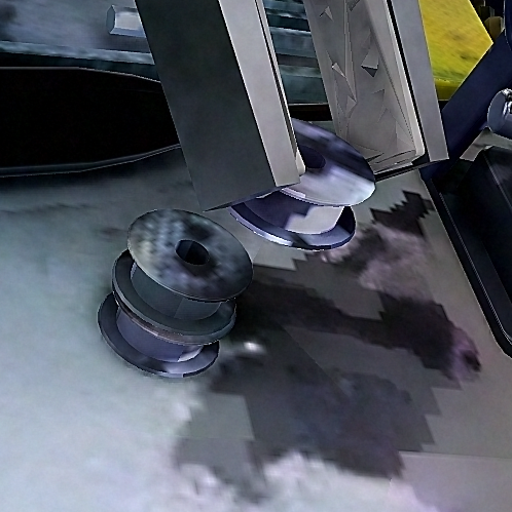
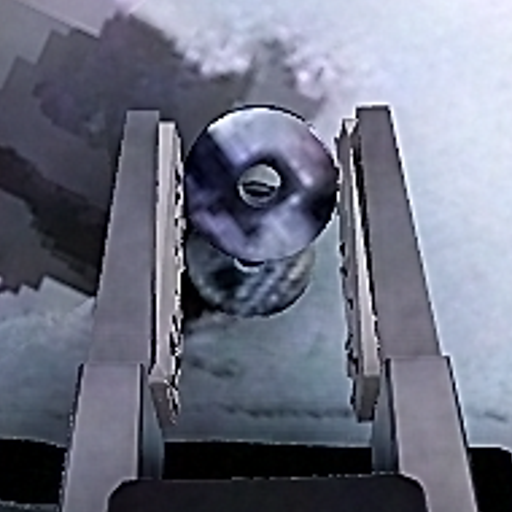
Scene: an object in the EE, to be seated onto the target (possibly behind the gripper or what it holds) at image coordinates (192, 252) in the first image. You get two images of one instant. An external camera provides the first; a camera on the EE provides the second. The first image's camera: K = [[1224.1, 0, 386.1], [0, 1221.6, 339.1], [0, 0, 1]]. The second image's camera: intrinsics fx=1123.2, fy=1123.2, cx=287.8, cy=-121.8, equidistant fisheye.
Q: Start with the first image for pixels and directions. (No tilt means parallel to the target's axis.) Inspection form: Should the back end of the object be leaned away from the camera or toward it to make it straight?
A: The back end should be leaned 3° toward the camera.
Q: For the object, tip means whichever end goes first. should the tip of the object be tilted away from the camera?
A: yes
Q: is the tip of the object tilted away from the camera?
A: no
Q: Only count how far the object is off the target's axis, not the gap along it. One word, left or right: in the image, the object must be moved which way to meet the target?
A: left
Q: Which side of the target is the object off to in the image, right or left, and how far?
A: Right, 9.9 mm
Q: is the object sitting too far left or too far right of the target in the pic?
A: too far right
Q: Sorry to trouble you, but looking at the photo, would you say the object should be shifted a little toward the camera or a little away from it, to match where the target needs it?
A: away
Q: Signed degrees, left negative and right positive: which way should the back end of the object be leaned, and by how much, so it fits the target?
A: +4°
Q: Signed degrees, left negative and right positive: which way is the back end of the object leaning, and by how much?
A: -4°
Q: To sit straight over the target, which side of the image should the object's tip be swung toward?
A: Left
